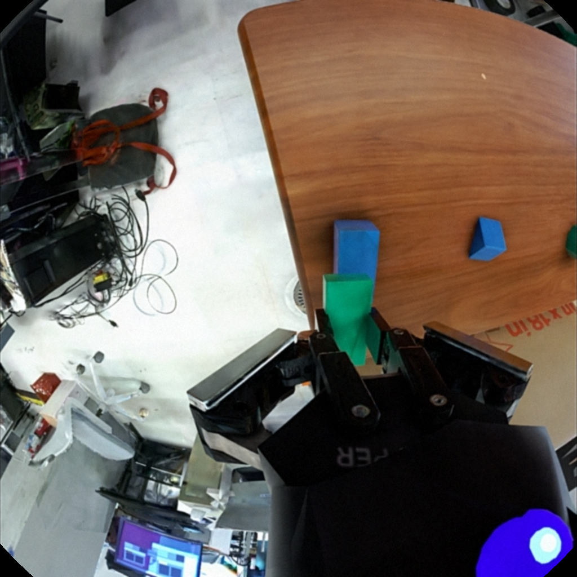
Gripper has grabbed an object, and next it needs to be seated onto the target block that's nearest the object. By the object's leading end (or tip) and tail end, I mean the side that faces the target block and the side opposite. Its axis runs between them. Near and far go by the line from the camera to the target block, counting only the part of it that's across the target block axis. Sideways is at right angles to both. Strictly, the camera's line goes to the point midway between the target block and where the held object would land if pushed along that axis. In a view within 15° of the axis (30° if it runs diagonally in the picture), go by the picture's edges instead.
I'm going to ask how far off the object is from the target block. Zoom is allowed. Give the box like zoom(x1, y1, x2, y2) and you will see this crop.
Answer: zoom(250, 180, 450, 380)
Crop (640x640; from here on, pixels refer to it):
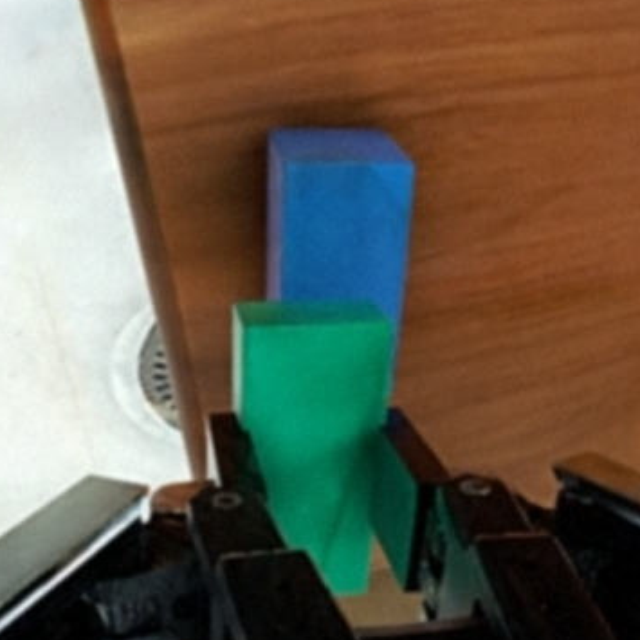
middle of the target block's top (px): (343, 288)
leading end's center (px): (298, 439)
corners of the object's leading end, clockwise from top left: (232, 301), (373, 298), (351, 555), (228, 562)
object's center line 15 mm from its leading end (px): (311, 473)
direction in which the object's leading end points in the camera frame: [0.01, -0.34, 0.94]
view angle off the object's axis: 28°
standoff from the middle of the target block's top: 30.0 mm
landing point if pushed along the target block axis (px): (281, 366)
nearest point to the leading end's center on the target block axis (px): (371, 352)
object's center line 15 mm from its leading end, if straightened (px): (307, 483)

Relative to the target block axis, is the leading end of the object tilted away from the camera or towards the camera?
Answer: away

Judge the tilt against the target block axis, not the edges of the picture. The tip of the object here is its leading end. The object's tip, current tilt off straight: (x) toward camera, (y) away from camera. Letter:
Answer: y

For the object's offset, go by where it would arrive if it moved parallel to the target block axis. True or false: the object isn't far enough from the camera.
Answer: False

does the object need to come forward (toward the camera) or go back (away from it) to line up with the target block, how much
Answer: forward, 14.6 mm

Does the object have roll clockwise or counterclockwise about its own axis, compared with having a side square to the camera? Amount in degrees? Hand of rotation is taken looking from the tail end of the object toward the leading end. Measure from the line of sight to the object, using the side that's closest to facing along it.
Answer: clockwise, 22°

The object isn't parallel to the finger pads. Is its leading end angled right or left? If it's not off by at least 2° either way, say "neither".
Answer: neither

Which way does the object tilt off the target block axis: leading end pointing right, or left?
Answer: left

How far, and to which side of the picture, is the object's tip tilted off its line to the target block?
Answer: 5° to the left
